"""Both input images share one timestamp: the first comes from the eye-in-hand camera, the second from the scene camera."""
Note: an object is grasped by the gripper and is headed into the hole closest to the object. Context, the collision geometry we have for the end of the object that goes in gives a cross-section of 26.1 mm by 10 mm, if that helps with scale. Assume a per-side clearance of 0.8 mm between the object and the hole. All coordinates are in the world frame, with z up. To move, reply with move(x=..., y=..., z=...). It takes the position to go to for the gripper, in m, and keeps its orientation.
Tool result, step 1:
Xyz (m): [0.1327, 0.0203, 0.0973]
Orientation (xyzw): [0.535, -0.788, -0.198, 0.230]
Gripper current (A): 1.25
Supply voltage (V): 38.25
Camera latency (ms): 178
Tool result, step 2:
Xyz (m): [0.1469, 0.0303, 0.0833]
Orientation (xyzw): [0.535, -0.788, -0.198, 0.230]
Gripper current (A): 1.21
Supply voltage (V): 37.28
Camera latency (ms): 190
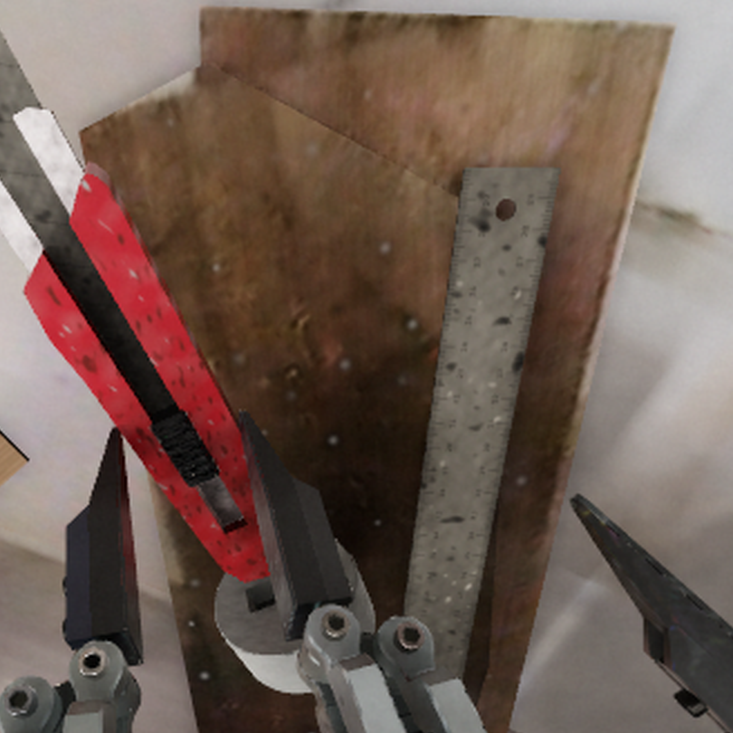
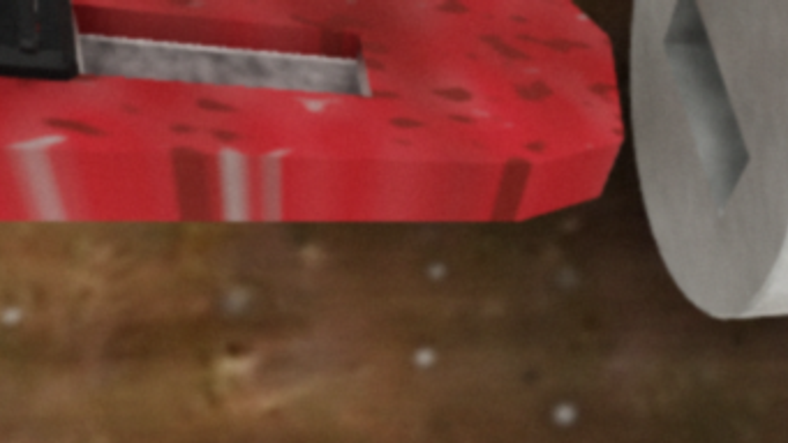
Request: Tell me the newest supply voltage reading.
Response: 37.28 V
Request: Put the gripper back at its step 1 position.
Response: move(x=0.1327, y=0.0203, z=0.0973)
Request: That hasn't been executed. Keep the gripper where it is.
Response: move(x=0.1469, y=0.0303, z=0.0833)
